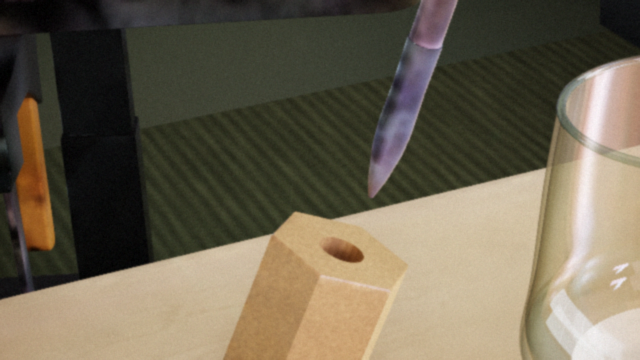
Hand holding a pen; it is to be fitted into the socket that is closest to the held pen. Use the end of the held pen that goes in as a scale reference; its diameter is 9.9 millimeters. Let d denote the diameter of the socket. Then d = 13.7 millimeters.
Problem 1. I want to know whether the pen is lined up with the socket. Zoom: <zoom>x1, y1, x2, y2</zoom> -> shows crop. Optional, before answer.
<zoom>230, 60, 500, 330</zoom>
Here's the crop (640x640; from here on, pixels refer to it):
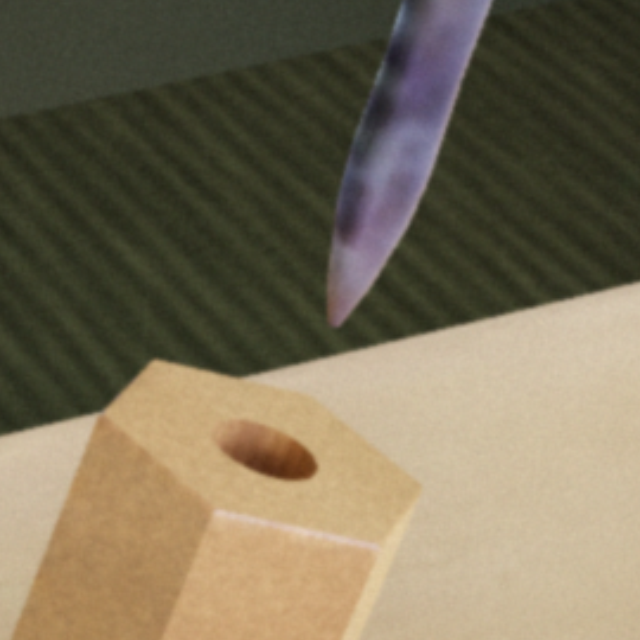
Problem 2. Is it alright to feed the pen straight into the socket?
No. Swing the pen's rear end 3 degrees to the right and 7 degrees further from the camera, pivoting on its leading end. Move the pen 1.9 mm to the left and 6.2 mm nearer to the camera. Then push it straight in.
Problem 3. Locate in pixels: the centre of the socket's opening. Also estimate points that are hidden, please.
(264, 449)
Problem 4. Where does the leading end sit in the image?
(333, 323)
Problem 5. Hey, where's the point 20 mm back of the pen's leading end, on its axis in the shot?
(383, 182)
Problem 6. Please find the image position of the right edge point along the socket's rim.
(318, 471)
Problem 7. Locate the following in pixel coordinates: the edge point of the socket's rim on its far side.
(273, 428)
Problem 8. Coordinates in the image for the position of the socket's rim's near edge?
(255, 471)
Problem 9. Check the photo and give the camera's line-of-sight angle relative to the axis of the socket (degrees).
66
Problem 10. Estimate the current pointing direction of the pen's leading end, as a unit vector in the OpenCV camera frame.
[-0.28, 0.83, 0.48]
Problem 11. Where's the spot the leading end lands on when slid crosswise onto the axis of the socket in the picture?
(310, 336)
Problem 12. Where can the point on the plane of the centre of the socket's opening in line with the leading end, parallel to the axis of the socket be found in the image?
(287, 436)
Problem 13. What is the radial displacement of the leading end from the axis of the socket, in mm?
6.5
